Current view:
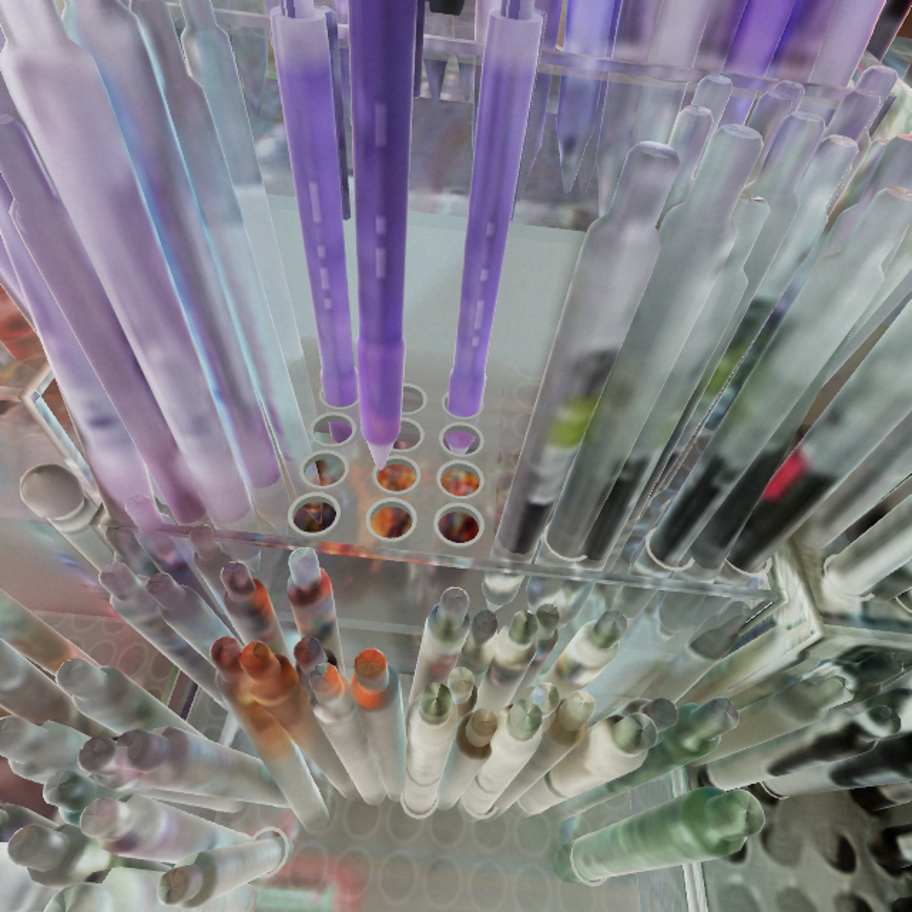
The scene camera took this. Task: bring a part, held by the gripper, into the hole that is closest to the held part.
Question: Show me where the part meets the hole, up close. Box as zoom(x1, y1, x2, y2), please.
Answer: zoom(300, 360, 450, 510)
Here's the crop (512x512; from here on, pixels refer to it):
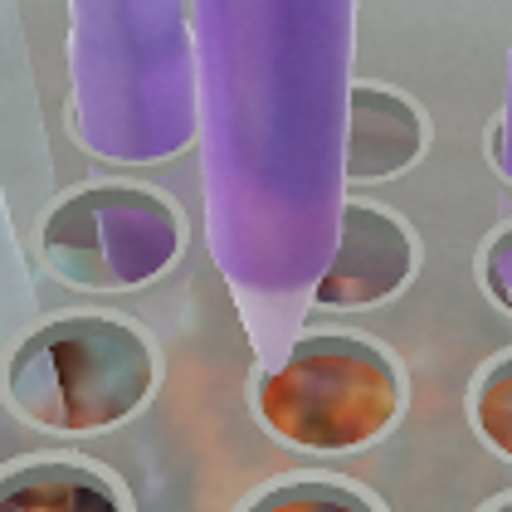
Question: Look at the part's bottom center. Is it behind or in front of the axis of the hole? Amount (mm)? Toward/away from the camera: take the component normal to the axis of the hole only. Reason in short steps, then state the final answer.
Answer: Bottom at (273, 373), hole at (328, 388)
Gap along the axis ≈ 0.6 mm
Pushed straight in, it lands at (273, 377)
Its miss has a component of 12.2 px away from the viewer
Scale that way ≈ 9.63 px/mm
Offset = 12.2 / 9.63 = 1.3 mm
So: Behind, 1.3 mm
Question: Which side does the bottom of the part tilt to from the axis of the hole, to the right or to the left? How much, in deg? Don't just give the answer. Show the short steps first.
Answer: Bottom at (273, 373)
30 mm back along its center line: (274, 98)
If it were straight, that would be at (264, 121)
The difference has a component of 10.0 px to the right
At about 14.12 px/mm, that's 10.0 / 14.12 = 0.7 mm
Its top leans asin(0.7 / 30) = 1° that way, so its bottom points to the left
So: Left, 1°
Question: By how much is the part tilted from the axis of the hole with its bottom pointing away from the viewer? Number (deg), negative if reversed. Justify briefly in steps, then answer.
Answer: If it were straight, the part would be seen about 37° from end-on
It's seen about 41° from end-on
Its top leans 41 - 37 = 4° away from the viewer, so its bottom points toward the viewer
So: -4
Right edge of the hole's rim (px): (398, 387)
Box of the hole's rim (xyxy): [259, 333, 397, 445]
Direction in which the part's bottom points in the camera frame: [-0.10, 0.68, 0.73]
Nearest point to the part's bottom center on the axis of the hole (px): (328, 384)
